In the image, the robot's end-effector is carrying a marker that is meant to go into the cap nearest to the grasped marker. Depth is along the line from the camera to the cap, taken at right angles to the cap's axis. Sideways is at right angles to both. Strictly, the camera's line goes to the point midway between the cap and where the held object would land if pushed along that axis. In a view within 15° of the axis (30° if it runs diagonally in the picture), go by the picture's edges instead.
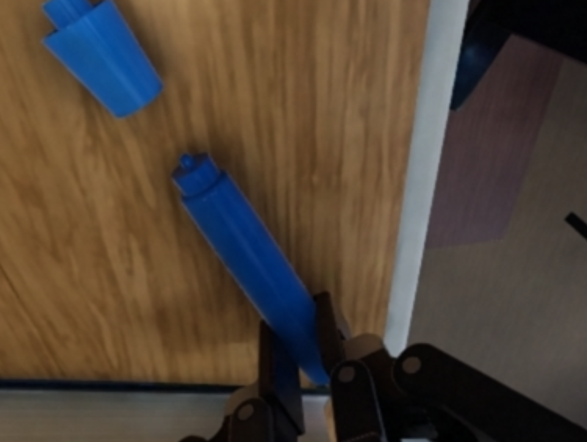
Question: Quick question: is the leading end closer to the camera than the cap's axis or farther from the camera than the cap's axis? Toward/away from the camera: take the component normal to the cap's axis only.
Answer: farther
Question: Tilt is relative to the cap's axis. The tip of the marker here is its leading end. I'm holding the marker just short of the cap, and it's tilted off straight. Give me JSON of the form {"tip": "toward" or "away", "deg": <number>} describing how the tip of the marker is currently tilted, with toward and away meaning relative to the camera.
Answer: {"tip": "away", "deg": 5}
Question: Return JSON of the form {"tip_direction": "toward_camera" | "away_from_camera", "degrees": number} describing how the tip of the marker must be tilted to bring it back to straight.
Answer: {"tip_direction": "toward_camera", "degrees": 5}
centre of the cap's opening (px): (139, 100)
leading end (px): (182, 154)
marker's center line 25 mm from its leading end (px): (227, 220)
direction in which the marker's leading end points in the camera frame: [-0.44, -0.77, -0.47]
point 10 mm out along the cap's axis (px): (164, 132)
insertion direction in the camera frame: [-0.44, -0.70, -0.55]
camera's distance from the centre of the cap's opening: 11.5 cm
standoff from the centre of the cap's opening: 19.3 mm
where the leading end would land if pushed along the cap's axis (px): (138, 97)
